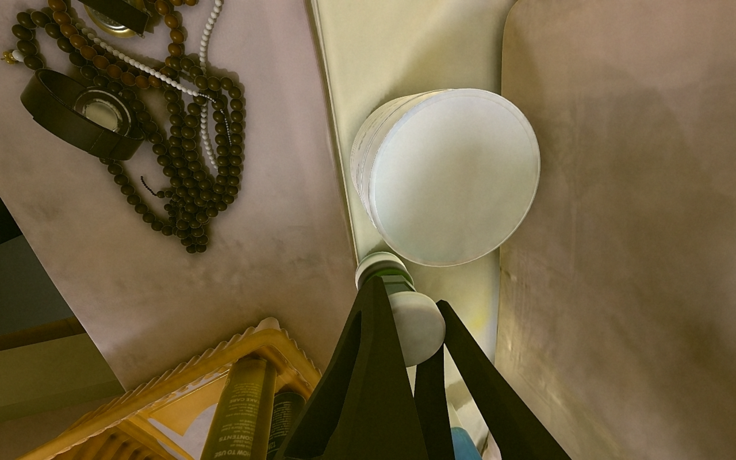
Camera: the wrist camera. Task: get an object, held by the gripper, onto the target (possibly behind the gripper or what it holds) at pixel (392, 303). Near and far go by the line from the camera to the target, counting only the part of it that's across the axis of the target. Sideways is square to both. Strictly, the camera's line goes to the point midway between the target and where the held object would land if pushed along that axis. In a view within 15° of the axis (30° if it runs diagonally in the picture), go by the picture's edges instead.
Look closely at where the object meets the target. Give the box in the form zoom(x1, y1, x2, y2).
zoom(310, 230, 490, 410)
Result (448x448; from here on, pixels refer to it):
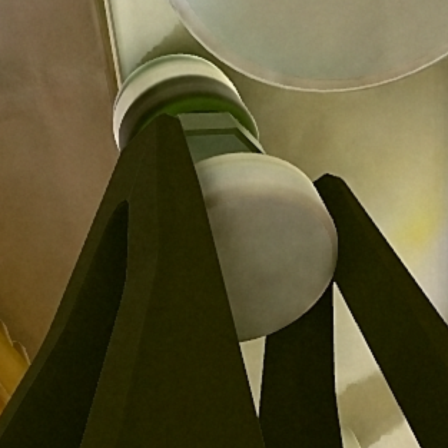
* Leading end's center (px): (227, 232)
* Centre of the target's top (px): (204, 184)
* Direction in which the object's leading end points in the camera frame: [-0.16, -0.41, 0.90]
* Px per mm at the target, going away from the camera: 4.0
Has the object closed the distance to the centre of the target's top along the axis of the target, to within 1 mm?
No
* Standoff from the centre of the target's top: 23 mm
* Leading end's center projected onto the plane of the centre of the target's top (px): (194, 154)
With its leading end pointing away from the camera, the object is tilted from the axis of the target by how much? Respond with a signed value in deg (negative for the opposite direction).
-2
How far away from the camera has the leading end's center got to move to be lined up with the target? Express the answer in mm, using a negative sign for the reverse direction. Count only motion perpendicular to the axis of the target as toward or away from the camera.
8
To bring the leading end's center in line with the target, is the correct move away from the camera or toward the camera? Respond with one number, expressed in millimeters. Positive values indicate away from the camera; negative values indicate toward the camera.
8
